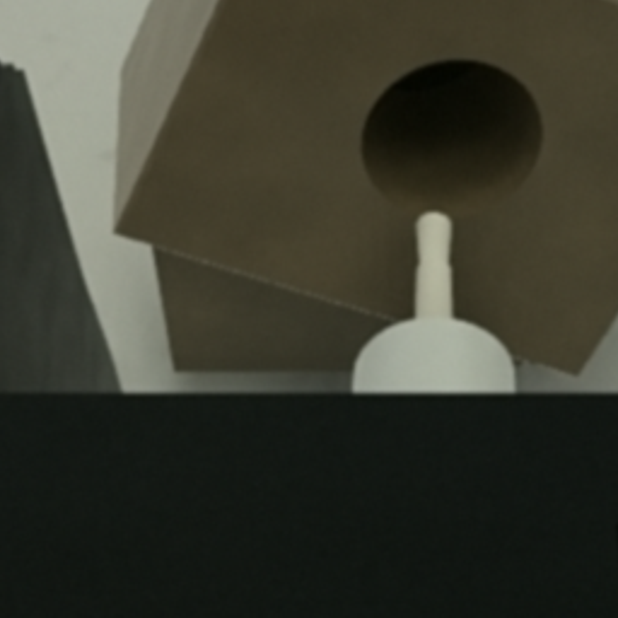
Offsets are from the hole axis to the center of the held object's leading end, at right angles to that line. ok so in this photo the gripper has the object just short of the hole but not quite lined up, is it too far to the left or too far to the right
too far to the left
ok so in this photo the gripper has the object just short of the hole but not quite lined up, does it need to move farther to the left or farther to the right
farther to the right
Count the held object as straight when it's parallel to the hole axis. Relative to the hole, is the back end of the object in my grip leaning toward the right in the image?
No
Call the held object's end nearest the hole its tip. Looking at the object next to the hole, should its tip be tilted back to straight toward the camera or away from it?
Its tip should be tilted back away from the camera.
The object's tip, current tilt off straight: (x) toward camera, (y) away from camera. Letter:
x
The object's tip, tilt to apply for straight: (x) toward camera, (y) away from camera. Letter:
y
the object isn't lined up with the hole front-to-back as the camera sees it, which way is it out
back, away from the camera
